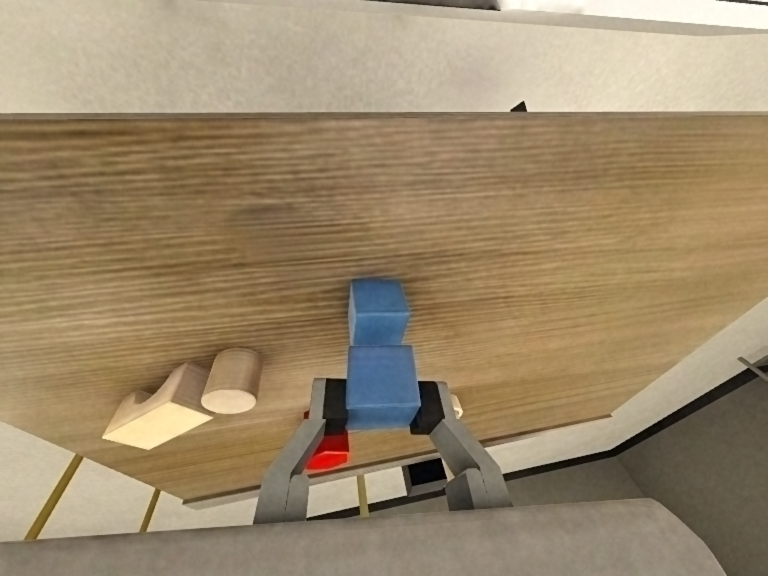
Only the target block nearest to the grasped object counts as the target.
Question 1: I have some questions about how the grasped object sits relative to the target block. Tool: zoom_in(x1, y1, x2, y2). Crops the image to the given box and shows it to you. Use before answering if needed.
zoom_in(300, 270, 470, 440)
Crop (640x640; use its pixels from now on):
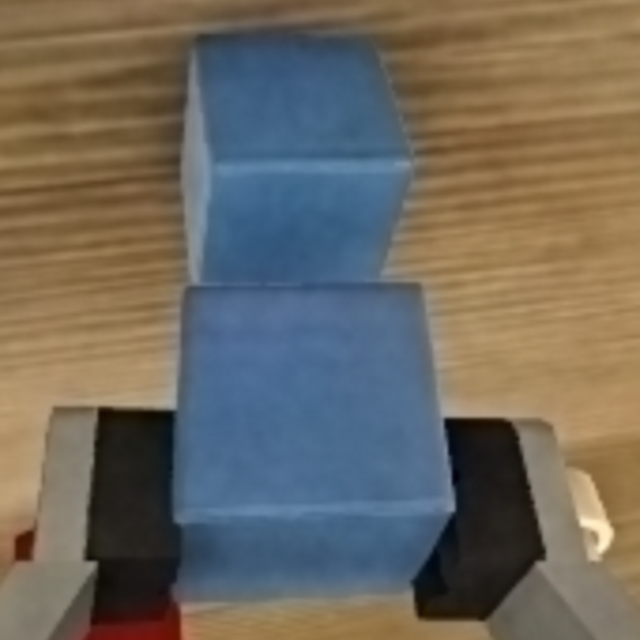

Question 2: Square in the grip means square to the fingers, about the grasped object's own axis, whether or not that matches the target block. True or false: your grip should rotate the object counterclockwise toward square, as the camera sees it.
False

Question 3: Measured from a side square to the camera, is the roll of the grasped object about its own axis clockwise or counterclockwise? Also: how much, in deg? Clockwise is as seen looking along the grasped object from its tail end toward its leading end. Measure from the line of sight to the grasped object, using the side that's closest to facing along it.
6° clockwise

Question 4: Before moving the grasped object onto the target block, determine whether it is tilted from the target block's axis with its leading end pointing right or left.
right

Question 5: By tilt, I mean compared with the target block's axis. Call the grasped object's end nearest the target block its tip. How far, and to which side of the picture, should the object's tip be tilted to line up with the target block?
7° to the left

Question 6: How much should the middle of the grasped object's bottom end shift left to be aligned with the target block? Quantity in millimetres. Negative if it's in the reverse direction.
-3.4

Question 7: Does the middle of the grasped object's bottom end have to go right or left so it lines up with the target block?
right

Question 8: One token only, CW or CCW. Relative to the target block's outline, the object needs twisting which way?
CW

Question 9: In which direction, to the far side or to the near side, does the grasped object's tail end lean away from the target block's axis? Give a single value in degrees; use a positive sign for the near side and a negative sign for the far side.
-4

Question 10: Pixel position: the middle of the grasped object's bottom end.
[295, 336]

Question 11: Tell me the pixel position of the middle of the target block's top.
[302, 239]

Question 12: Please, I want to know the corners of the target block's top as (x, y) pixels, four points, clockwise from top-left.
[211, 169], [420, 164], [378, 298], [193, 308]

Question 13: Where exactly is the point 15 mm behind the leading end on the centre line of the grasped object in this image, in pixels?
[302, 449]

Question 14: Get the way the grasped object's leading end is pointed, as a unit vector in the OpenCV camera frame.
[-0.06, -0.72, 0.69]

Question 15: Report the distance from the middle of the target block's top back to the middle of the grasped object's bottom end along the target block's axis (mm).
15.2

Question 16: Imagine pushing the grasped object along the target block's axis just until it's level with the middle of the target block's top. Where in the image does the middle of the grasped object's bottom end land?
[278, 244]

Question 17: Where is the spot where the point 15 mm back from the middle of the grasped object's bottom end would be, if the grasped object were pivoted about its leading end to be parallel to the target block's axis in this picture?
[316, 443]

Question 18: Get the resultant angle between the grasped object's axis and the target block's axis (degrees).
8
